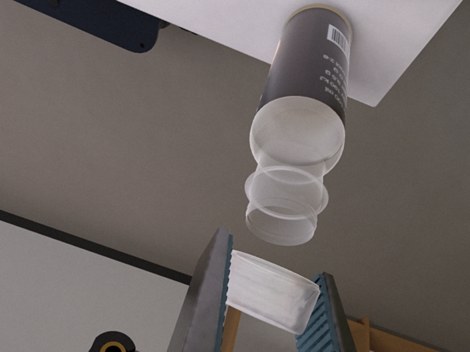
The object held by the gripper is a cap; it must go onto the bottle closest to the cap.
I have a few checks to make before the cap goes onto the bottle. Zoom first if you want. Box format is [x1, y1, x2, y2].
[210, 152, 410, 352]
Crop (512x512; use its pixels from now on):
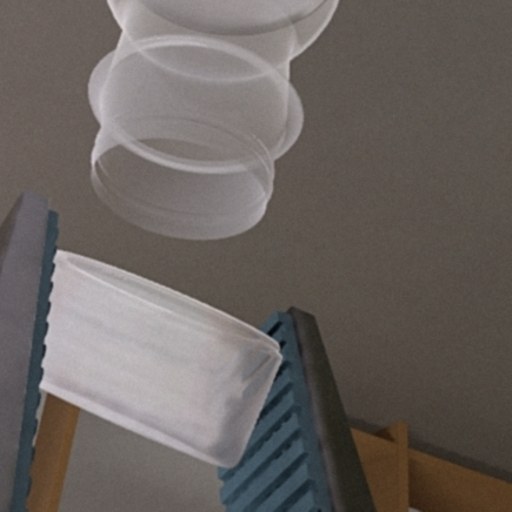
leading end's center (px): (161, 298)
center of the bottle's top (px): (179, 178)
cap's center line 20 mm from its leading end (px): (117, 416)
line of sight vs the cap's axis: 85°
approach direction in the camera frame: [0.23, -0.74, 0.63]
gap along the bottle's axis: 24.2 mm
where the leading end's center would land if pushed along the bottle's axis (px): (182, 179)
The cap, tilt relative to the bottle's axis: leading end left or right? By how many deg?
right, 10°
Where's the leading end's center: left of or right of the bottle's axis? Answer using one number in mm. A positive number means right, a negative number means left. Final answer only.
+0.5
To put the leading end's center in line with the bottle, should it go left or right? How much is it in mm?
left, 0.5 mm
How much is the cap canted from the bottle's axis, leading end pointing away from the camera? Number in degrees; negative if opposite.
-21
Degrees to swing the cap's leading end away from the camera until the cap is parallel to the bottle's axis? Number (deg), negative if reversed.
+21
